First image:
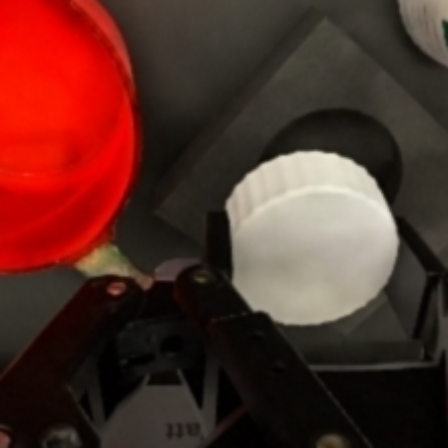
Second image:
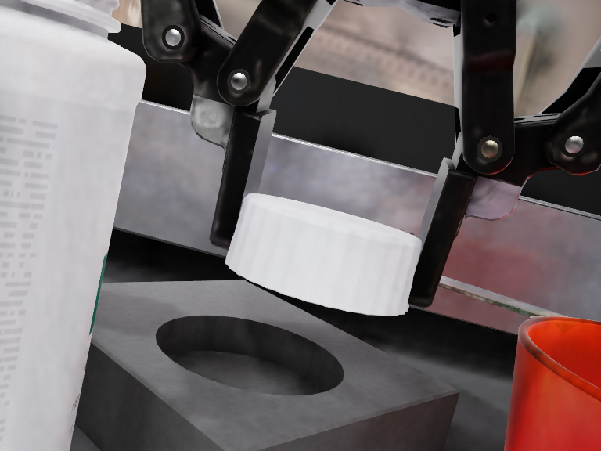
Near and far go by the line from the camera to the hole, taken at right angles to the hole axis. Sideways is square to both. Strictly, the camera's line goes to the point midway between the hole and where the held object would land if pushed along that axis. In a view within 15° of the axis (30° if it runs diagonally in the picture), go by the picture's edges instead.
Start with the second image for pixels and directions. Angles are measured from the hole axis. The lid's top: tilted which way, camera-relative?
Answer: Away from the camera.

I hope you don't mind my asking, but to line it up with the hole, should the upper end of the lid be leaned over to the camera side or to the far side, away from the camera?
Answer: Camera side

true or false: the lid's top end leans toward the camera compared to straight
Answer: false

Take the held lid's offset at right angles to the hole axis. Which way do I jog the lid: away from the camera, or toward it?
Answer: toward

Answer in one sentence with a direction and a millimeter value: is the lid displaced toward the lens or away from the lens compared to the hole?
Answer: It is displaced 3.4 mm away from the lens.

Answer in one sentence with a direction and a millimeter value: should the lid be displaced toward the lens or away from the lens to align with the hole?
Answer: It should be displaced 3.4 mm toward the lens.

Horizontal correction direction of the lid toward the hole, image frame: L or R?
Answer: L

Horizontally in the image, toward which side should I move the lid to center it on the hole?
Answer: The left.
